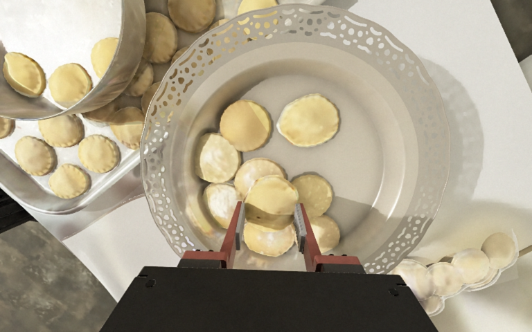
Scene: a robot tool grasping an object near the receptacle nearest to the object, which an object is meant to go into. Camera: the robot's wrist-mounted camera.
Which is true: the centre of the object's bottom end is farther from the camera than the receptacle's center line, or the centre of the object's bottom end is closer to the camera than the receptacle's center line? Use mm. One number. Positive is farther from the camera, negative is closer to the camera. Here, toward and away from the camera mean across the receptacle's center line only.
20.0
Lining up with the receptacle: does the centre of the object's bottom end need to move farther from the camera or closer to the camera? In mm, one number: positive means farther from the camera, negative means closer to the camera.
-20.0
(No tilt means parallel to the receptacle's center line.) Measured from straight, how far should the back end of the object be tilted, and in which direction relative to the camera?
5.5°, toward the camera
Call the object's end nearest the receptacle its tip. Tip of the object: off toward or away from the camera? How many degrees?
Toward, 5.5°
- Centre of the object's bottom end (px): (271, 204)
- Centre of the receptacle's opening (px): (305, 173)
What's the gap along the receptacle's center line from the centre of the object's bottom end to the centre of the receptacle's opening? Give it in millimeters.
Unclear from this far: probably 6 to 28 mm. A closer look would settle it.
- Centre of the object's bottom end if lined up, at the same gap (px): (306, 176)
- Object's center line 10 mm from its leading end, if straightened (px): (271, 208)
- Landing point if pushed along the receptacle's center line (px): (271, 200)
